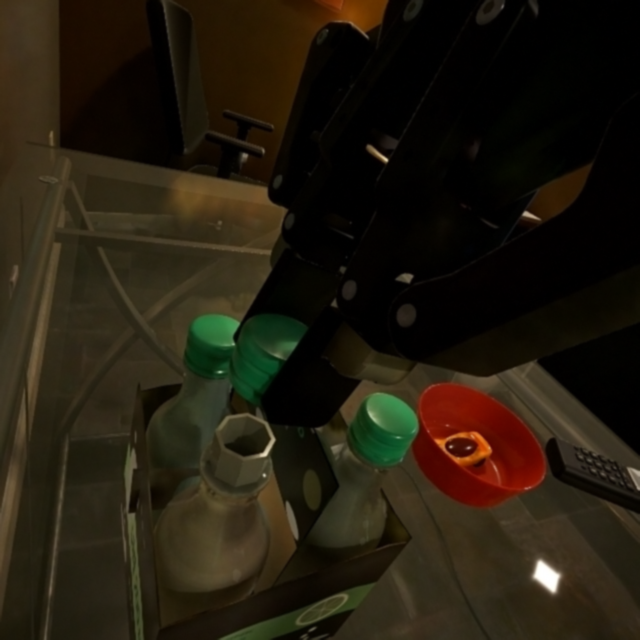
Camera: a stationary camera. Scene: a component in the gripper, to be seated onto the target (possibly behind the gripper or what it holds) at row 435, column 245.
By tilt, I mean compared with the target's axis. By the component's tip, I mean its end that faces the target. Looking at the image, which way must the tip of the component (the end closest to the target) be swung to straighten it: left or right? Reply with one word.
right
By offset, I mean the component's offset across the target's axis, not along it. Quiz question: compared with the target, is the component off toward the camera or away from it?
Away from it
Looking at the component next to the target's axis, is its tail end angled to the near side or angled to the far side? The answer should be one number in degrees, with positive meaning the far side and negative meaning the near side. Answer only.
+2
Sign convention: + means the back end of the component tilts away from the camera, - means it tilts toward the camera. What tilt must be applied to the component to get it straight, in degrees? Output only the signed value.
-2
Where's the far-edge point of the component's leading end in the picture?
[274, 356]
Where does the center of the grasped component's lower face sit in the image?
[267, 379]
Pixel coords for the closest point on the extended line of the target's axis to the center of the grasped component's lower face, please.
[262, 380]
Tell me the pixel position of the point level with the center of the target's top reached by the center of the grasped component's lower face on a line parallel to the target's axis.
[250, 433]
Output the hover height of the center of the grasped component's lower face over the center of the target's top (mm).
25.2 mm
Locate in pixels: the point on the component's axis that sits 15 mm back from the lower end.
[283, 342]
